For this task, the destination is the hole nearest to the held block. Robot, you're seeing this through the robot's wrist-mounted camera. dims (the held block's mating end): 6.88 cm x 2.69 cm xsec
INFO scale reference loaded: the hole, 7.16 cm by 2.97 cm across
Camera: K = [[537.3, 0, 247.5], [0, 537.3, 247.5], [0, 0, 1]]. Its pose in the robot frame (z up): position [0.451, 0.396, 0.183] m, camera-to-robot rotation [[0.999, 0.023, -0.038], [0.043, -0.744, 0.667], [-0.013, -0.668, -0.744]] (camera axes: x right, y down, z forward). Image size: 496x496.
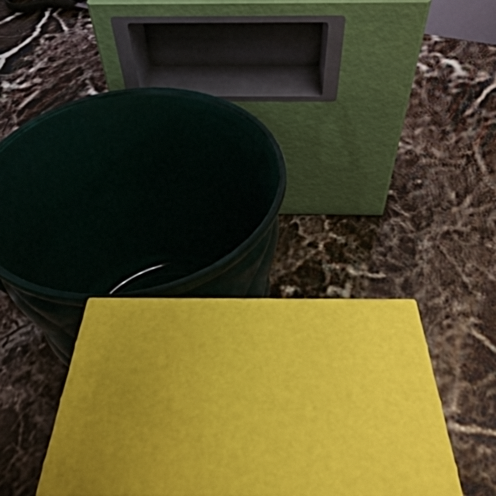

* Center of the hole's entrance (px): (229, 61)
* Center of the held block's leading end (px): (251, 331)
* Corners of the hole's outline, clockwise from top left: (126, 23), (328, 22), (322, 96), (141, 96)
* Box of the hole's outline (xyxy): [126, 22, 328, 96]
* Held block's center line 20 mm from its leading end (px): (250, 415)
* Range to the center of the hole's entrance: 21.3 cm
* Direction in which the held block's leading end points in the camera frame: [0.01, -0.74, 0.67]
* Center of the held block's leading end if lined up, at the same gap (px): (194, 329)
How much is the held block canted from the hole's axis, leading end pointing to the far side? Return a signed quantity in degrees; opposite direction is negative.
0
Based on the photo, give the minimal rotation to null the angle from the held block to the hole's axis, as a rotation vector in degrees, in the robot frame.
[0, 0, -2]
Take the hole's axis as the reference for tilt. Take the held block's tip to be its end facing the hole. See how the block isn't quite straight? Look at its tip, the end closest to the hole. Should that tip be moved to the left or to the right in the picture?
Right
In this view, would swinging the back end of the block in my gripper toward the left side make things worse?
No
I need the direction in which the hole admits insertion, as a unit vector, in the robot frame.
[0.00, 1.00, 0.00]
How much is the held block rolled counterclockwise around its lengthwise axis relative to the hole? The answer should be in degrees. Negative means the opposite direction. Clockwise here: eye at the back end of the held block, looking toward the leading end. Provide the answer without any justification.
-1
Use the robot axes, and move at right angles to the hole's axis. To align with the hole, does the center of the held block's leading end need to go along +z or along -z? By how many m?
+z, 0.0002 m
